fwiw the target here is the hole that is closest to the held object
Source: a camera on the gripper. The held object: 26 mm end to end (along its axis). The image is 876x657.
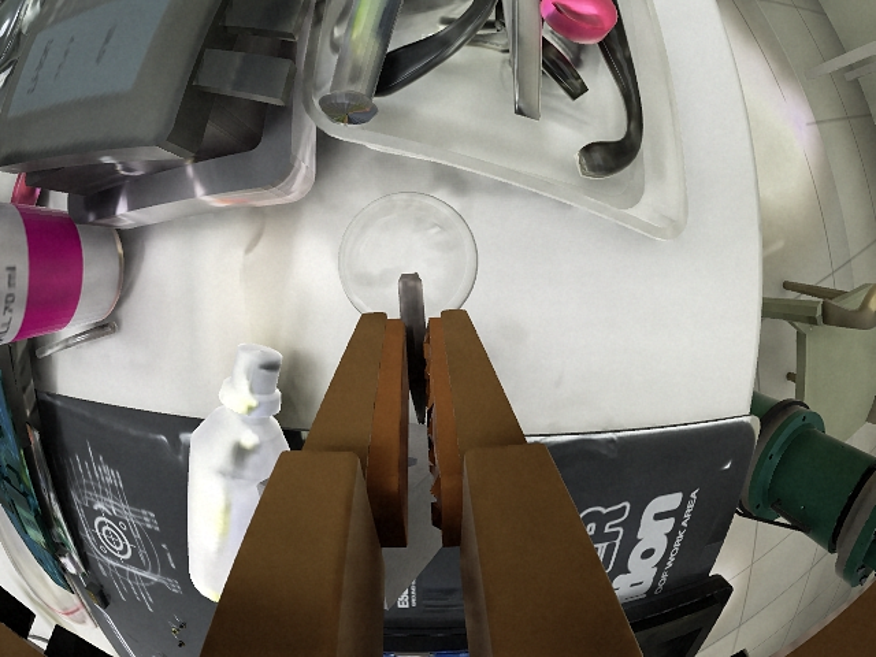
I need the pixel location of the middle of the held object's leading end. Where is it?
(421, 422)
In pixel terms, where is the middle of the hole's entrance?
(405, 462)
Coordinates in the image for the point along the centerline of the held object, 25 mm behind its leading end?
(410, 280)
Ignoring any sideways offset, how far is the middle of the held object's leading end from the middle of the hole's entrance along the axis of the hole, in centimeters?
1.5 cm
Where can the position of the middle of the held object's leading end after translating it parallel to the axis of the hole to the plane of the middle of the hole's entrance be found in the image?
(429, 492)
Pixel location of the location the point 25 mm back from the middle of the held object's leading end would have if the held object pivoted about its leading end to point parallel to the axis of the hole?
(408, 280)
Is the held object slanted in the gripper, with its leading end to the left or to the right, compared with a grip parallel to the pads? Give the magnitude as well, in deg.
Right, 2°
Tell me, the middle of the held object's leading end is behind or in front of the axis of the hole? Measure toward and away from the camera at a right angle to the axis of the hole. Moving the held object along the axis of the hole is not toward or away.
In front
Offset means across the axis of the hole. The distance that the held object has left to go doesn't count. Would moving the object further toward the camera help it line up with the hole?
No
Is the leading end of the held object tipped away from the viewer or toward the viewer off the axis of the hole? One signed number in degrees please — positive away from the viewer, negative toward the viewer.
5
